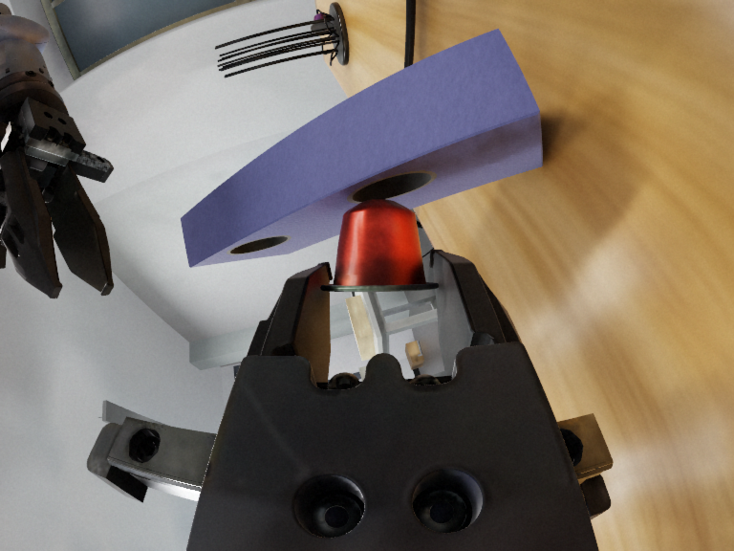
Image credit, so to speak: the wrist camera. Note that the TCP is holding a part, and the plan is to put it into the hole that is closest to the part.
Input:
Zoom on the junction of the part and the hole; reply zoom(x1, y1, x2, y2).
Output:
zoom(240, 120, 450, 330)
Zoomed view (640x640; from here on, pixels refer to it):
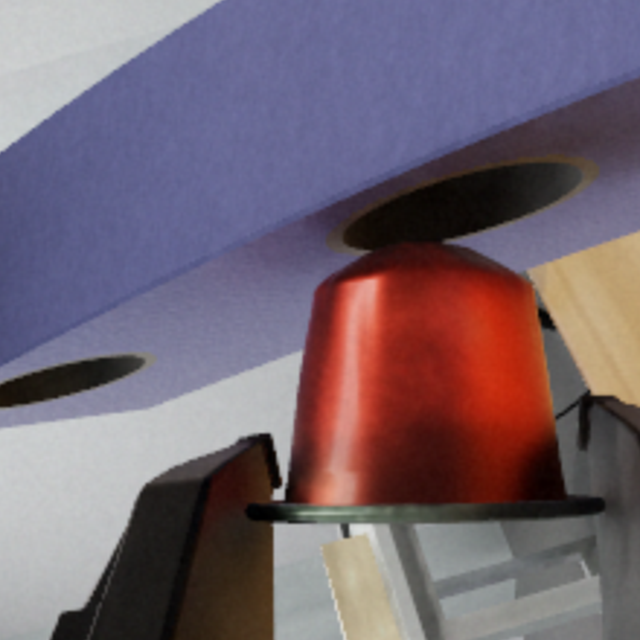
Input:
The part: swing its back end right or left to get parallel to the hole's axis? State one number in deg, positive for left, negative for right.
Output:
-14
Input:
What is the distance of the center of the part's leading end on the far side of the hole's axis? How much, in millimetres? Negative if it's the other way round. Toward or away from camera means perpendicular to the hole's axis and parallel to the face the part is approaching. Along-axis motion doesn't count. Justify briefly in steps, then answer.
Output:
Leading end at (420, 254), hole at (463, 209)
Gap along the axis ≈ 4.6 mm
Pushed straight in, it lands at (409, 213)
Its miss has a component of 10.1 px toward the camera
Scale that way ≈ 2.19 px/mm
Offset = 10.1 / 2.19 = 4.6 mm
Answer: -4.6
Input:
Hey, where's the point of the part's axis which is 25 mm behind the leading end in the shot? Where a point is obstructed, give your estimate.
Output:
(425, 492)
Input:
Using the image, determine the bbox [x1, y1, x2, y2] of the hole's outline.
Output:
[342, 162, 583, 249]
